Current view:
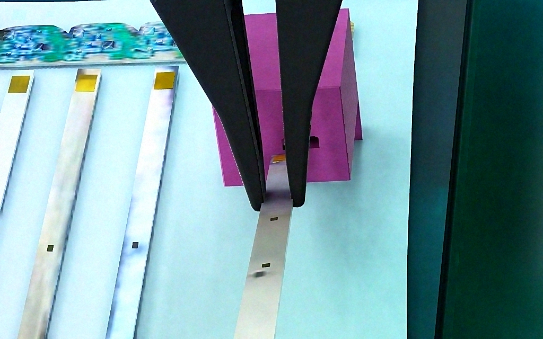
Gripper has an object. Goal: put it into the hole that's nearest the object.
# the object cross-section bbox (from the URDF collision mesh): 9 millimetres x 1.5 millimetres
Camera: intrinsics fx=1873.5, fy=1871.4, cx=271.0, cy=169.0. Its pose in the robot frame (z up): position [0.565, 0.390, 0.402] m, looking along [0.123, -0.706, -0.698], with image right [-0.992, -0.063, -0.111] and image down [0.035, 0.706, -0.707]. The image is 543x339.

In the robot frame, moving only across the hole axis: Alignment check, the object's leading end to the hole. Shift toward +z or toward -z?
+z

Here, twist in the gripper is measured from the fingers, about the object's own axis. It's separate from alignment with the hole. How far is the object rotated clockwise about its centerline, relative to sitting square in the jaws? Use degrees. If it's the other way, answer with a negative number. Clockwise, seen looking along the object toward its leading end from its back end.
-2

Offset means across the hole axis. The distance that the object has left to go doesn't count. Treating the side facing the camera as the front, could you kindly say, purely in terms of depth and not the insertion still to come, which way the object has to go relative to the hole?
Toward the front

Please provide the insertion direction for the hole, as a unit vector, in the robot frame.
[0.00, -0.97, -0.22]

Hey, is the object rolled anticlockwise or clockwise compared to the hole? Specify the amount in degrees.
3 degrees anticlockwise

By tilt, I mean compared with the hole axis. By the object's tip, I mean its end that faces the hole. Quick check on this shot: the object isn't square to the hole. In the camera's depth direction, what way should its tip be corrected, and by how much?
Toward the camera, 20°

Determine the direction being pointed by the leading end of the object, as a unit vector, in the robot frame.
[0.07, -0.84, -0.54]

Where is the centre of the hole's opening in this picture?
(300, 143)

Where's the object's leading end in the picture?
(285, 155)

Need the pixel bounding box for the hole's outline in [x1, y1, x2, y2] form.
[281, 136, 319, 150]

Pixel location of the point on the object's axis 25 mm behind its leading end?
(283, 170)

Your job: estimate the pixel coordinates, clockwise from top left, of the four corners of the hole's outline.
(281, 137), (318, 136), (319, 148), (282, 150)

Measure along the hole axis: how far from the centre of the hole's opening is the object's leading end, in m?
0.003 m

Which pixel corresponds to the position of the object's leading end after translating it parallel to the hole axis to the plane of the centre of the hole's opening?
(286, 150)

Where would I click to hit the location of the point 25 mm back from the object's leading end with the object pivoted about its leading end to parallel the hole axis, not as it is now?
(279, 196)

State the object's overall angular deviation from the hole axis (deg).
20
